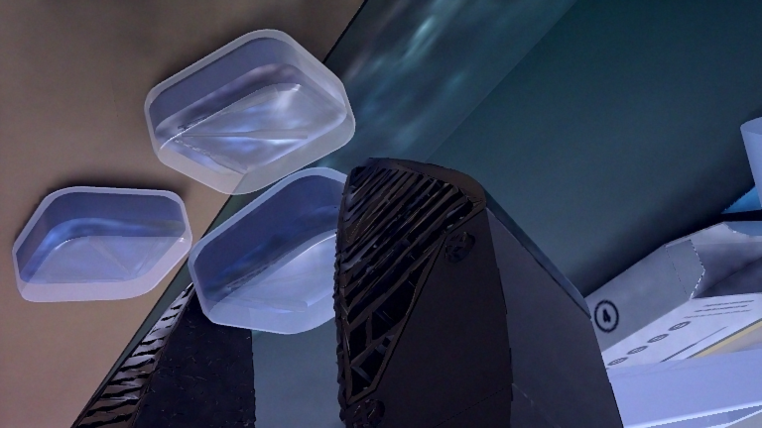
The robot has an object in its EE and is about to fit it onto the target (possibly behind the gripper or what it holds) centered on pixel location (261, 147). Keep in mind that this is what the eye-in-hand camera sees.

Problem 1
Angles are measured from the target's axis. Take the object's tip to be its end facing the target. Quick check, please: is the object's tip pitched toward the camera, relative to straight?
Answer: No
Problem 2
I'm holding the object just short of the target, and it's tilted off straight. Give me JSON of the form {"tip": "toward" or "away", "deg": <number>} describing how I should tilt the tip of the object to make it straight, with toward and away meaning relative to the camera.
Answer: {"tip": "toward", "deg": 2.8}
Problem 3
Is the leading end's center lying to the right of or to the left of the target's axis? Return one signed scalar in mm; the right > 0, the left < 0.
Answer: 1.6
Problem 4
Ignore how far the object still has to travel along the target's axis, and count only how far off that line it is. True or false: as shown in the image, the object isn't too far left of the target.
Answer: True
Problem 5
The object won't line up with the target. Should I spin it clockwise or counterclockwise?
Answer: Spin it 6.7° clockwise.
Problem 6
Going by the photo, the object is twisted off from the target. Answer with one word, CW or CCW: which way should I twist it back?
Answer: CW
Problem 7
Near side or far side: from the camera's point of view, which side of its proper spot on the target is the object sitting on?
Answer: Near side
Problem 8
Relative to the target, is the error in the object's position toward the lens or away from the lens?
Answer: Toward the lens
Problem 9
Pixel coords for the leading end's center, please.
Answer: x=293, y=226
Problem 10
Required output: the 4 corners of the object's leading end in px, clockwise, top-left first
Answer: x=169, y=257, x=308, y=154, x=406, y=197, x=281, y=283
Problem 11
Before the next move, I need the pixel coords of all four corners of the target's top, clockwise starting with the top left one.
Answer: x=143, y=158, x=289, y=76, x=367, y=136, x=239, y=204
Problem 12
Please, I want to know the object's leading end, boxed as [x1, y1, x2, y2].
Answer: [169, 154, 406, 283]
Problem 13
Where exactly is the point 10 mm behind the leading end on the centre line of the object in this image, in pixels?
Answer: x=310, y=269
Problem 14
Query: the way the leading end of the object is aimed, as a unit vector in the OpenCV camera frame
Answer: [-0.37, -0.82, 0.43]
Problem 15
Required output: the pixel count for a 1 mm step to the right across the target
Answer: 4.8
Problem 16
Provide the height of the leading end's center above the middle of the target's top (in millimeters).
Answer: 20.9 mm
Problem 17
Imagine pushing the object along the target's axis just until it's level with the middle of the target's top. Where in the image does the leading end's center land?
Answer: x=266, y=138
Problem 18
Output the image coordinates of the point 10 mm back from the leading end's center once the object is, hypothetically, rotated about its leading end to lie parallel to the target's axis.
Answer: x=307, y=271
